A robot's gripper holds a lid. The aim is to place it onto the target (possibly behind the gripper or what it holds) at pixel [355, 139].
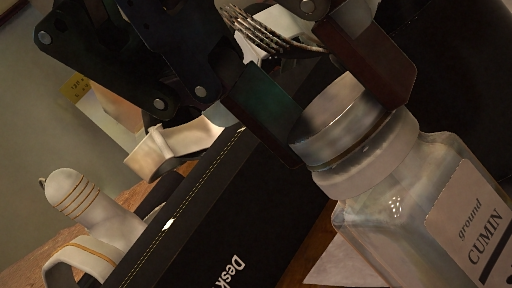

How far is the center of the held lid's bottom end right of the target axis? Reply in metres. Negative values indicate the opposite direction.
+0.0028
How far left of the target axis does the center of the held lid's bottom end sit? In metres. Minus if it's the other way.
-0.0028
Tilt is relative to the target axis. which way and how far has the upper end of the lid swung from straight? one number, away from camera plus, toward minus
+4°
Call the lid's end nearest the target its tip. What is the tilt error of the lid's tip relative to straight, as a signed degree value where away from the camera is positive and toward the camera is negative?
-4°
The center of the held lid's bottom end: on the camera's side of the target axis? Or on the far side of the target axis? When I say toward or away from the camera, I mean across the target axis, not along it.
Far side
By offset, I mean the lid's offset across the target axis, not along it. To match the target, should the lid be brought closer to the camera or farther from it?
Closer
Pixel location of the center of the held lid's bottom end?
(354, 126)
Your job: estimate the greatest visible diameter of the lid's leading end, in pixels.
127
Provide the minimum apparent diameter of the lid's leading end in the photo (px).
37
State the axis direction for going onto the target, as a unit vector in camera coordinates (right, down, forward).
[0.66, 0.69, 0.28]
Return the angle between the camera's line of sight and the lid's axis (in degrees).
73
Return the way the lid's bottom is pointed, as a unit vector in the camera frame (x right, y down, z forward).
[0.69, 0.70, 0.21]
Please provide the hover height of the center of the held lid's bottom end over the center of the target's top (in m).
0.0024
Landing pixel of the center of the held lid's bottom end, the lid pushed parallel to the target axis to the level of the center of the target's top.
(359, 131)
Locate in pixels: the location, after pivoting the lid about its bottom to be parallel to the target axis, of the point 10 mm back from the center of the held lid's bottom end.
(336, 106)
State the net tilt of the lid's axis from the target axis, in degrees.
4
